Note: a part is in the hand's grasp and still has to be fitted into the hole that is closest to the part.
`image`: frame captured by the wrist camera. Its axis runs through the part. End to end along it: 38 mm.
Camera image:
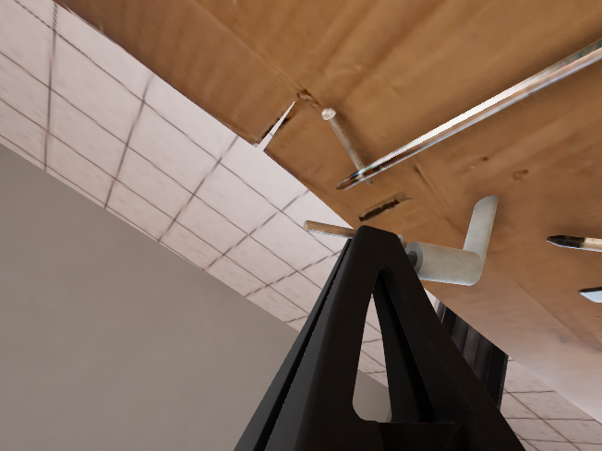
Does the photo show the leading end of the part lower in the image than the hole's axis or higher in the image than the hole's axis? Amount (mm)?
5.0 mm higher
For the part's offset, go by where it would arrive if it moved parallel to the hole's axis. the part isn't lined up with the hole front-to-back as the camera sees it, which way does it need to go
forward, toward the camera
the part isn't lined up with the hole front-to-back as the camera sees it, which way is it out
back, away from the camera
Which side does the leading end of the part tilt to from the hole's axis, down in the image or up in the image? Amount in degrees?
0.2 degrees down
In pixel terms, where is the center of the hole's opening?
(411, 259)
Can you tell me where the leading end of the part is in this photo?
(404, 243)
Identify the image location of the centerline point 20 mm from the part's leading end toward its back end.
(355, 234)
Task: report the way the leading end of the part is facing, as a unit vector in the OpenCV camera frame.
[0.84, 0.15, 0.52]
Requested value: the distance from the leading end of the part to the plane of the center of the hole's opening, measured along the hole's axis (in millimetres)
1.9
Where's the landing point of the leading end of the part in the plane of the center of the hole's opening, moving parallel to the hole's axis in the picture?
(409, 244)
